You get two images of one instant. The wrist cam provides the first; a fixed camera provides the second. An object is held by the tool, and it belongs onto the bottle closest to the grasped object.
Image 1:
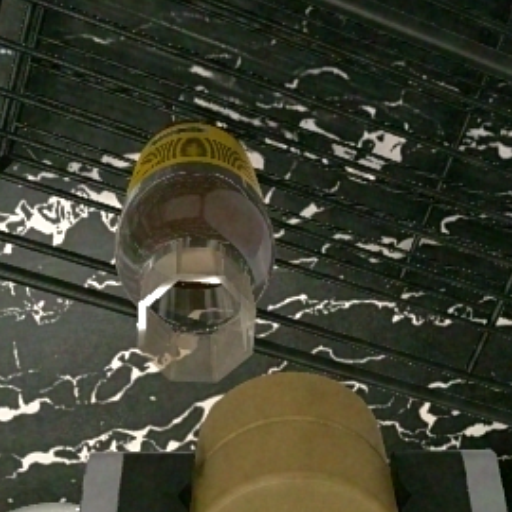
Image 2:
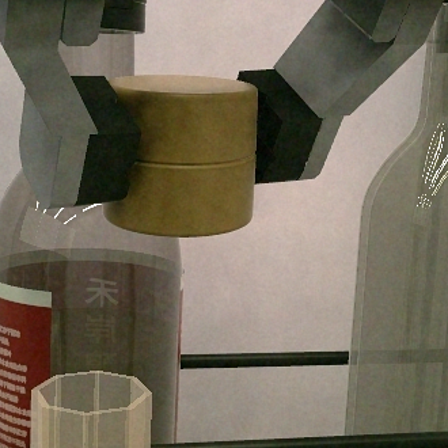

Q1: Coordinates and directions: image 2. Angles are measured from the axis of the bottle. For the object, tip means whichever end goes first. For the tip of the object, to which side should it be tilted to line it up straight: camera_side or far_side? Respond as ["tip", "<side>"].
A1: ["tip", "camera_side"]
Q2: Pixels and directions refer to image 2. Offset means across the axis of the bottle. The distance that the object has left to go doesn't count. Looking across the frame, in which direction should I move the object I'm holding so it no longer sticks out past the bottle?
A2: To the left.
